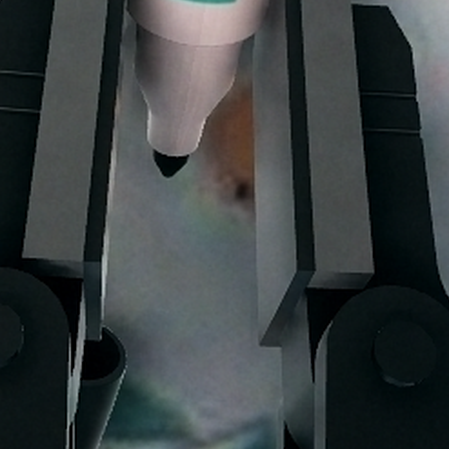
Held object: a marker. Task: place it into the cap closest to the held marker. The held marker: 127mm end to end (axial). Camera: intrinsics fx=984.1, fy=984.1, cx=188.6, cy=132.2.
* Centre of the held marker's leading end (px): (167, 173)
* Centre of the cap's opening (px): (77, 348)
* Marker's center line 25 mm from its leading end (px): (193, 14)
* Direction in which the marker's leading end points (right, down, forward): [-0.13, 0.74, 0.66]
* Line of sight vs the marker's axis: 46 deg
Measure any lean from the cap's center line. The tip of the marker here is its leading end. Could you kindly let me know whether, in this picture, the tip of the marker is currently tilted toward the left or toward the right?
The tip is tilted toward the right.
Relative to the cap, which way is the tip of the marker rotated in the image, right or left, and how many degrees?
Right, 7 degrees
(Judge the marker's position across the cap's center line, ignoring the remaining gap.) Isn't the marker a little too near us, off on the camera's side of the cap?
Yes
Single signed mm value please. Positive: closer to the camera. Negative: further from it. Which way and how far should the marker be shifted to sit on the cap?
-2.2
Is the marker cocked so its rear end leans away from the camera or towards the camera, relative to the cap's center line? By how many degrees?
Towards, 15 deg
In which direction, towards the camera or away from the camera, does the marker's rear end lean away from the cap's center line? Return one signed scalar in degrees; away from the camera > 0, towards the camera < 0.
-15
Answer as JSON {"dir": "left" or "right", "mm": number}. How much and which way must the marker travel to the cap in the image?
{"dir": "left", "mm": 4.6}
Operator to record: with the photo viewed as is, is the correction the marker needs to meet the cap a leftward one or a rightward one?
Leftward
